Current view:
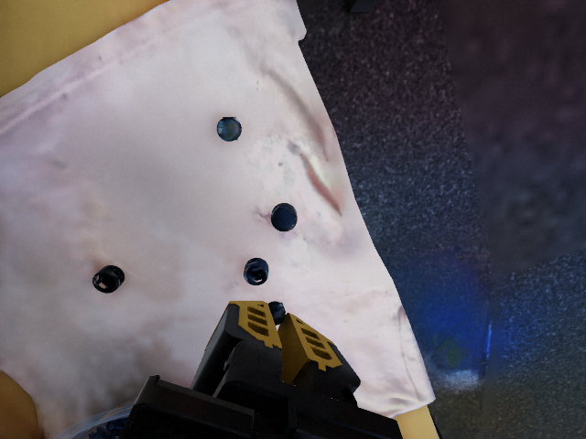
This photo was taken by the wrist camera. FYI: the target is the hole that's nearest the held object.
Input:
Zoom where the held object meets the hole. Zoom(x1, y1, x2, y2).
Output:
zoom(220, 250, 330, 360)
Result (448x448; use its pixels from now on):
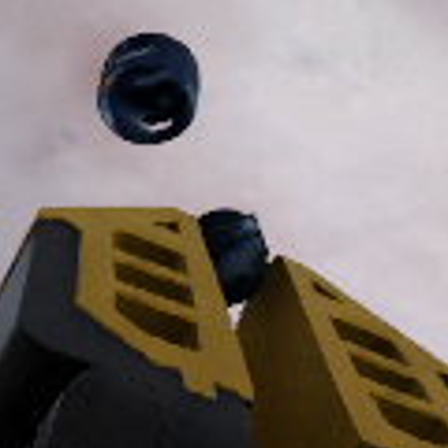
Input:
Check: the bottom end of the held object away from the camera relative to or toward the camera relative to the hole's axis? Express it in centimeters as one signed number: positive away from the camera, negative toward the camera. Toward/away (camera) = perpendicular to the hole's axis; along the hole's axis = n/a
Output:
1.79
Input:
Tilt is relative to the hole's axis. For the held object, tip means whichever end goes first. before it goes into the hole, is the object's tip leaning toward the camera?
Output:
no
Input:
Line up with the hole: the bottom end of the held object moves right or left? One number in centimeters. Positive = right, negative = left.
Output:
-1.45
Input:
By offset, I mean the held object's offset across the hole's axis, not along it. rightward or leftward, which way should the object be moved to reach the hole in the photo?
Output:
leftward
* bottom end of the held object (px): (223, 246)
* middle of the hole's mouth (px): (146, 104)
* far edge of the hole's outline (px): (143, 139)
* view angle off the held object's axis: 27°
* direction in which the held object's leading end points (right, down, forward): [-0.12, -0.17, 0.98]
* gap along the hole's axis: 1.11 cm
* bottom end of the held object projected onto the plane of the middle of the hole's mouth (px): (225, 204)
